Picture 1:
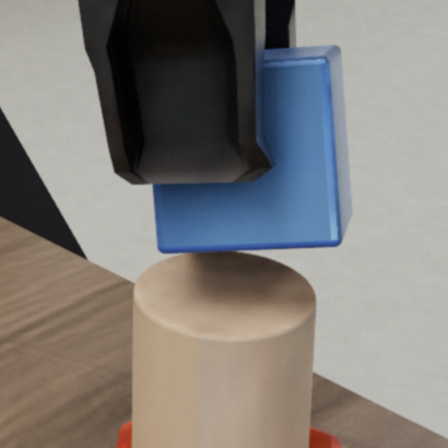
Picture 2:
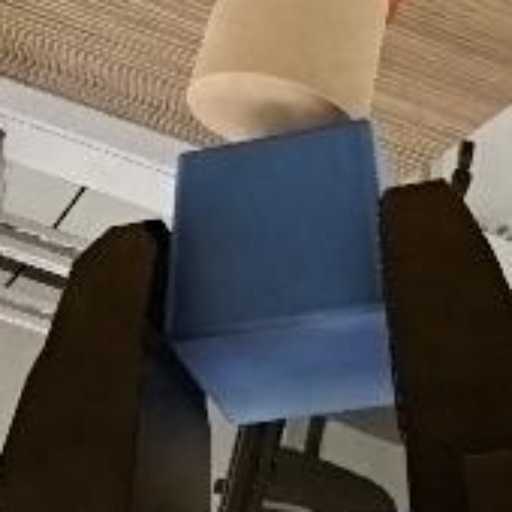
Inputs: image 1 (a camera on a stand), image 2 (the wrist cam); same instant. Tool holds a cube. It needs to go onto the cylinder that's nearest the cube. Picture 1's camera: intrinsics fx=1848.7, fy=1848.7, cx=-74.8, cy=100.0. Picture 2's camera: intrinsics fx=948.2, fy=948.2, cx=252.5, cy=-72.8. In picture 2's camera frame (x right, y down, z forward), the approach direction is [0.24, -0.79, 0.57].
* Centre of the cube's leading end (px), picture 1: [258, 236]
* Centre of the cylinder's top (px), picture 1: [224, 291]
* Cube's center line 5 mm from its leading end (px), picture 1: [256, 204]
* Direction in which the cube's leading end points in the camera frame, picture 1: [0.09, 0.99, 0.07]
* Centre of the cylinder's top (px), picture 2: [272, 122]
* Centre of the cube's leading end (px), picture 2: [295, 185]
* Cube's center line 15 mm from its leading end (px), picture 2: [299, 275]
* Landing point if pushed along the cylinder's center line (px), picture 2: [306, 137]
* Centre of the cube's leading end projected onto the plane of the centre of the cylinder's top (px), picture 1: [256, 281]
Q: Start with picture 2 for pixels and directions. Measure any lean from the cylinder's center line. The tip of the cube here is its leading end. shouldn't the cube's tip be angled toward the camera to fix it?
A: yes
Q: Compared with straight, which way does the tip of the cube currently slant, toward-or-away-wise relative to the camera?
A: Away from the camera
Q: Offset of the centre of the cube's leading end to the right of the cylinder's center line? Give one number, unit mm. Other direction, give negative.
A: 6
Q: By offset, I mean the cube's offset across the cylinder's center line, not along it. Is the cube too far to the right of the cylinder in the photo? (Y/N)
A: Y
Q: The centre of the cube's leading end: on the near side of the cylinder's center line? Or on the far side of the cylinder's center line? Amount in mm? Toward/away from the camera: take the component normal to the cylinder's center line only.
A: 3 mm to the far side
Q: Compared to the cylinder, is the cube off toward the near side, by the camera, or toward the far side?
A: Toward the far side, 3 mm.
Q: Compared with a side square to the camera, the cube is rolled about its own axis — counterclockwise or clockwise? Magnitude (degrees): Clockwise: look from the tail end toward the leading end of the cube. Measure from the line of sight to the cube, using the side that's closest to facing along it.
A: 14.2 degrees counterclockwise
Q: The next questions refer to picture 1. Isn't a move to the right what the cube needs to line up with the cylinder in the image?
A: No
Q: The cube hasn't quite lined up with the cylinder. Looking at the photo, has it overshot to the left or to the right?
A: It has overshot to the right.
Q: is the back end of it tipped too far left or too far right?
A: left
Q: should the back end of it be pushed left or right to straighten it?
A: right
